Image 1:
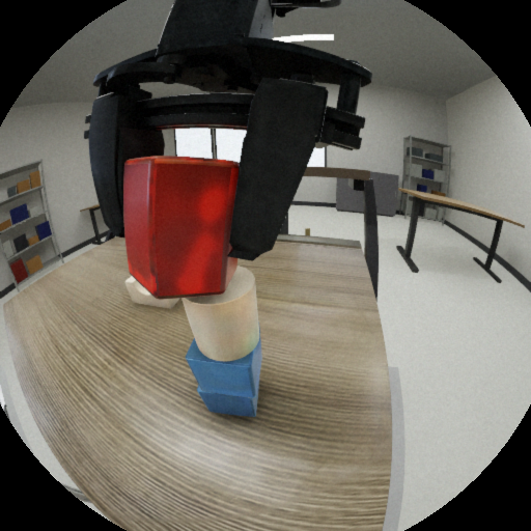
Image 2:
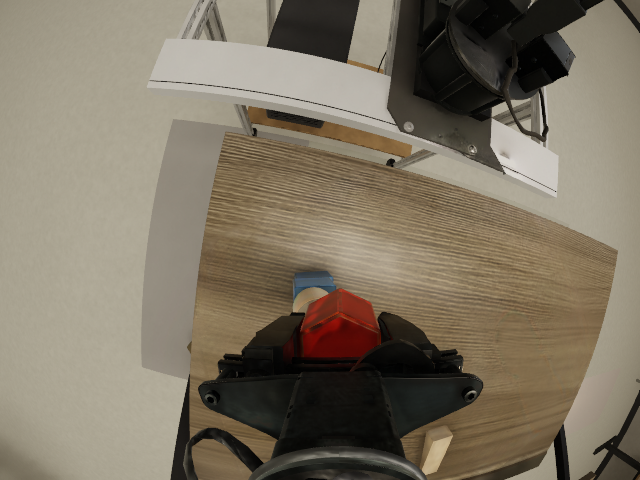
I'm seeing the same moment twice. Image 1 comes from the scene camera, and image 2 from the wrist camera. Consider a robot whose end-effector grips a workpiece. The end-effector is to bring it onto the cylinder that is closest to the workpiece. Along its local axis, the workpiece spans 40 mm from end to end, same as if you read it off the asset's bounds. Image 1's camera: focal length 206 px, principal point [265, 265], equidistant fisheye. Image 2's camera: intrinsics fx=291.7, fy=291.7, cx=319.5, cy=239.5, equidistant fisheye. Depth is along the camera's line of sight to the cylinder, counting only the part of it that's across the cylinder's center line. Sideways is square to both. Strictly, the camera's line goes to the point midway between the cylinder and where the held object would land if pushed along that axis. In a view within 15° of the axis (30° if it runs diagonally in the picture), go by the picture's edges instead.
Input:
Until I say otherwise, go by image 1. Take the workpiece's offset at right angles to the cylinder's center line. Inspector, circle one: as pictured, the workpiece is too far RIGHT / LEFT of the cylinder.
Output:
Left
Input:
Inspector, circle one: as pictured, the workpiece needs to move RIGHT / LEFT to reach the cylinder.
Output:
Right
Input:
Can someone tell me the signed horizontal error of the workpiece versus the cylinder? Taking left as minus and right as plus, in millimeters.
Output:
-11.4 mm
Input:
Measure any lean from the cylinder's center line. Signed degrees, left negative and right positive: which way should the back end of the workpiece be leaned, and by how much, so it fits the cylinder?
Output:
-11°
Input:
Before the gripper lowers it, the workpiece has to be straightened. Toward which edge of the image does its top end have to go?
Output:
Left
